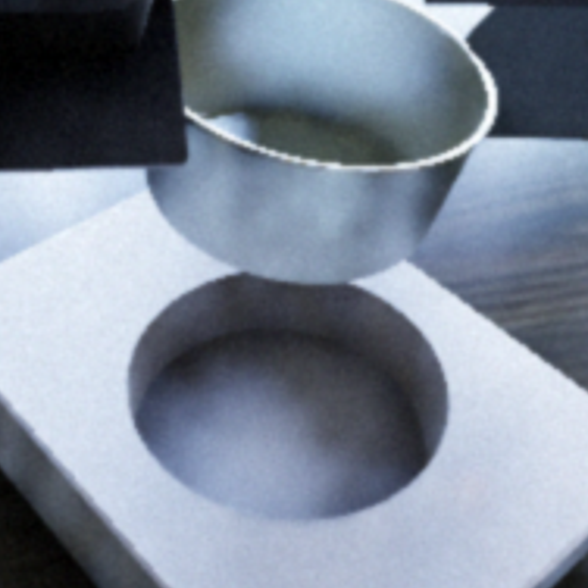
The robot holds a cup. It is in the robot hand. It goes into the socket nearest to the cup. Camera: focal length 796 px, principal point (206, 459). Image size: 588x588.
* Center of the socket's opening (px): (287, 381)
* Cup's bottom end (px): (288, 190)
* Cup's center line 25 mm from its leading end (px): (319, 61)
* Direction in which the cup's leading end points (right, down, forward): [-0.12, 0.57, 0.81]
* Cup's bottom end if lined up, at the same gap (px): (295, 326)
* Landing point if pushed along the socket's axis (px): (281, 247)
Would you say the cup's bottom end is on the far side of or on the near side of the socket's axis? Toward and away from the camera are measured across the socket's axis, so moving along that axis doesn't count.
Far side
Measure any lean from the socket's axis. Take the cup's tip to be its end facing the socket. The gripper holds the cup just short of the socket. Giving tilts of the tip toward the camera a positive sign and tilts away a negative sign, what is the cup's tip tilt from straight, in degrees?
+2.1°
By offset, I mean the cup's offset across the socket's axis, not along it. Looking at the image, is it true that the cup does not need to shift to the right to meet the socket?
No
